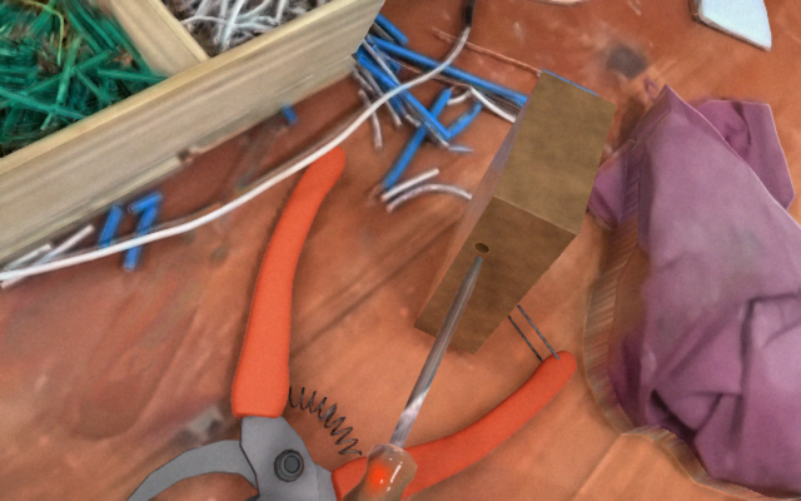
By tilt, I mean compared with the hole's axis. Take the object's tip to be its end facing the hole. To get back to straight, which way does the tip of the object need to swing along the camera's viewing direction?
Away from the camera

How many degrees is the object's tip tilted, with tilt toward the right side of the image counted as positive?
2°

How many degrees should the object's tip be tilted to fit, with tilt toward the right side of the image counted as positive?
-2°

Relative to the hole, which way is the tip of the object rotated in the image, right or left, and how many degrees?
Right, 2 degrees

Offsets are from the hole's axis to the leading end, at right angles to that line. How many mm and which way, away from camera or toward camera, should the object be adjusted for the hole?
3.4 mm away from the camera.

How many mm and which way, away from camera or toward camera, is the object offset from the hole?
3.4 mm toward the camera.
